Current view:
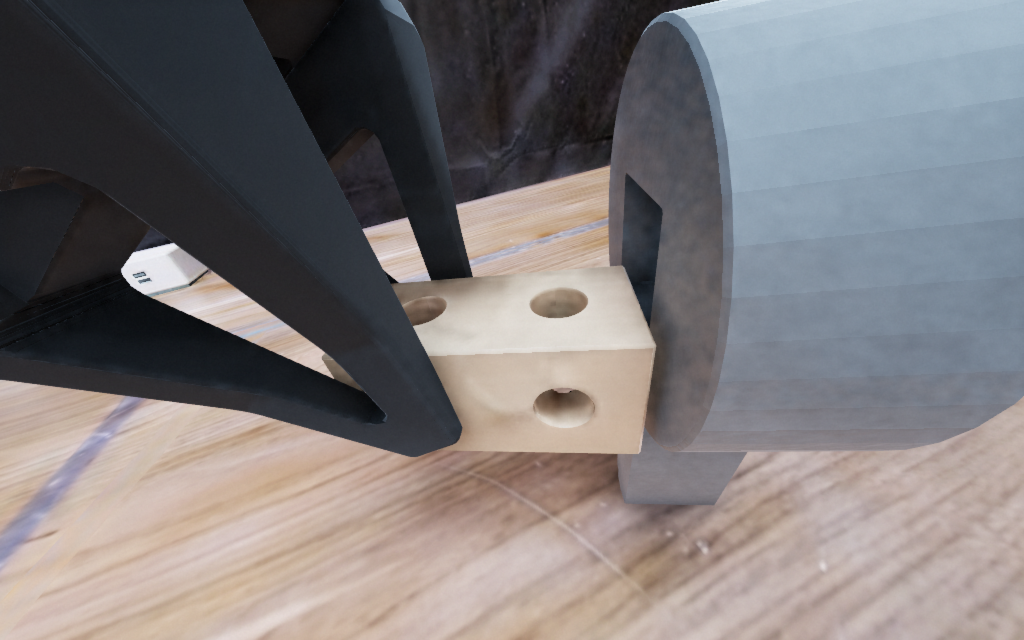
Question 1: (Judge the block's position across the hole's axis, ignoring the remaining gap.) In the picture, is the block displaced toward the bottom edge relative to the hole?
Yes
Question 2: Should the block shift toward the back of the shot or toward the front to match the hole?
Toward the back
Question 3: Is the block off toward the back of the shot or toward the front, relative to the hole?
Toward the front
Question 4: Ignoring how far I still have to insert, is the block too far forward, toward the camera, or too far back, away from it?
It's too far forward.
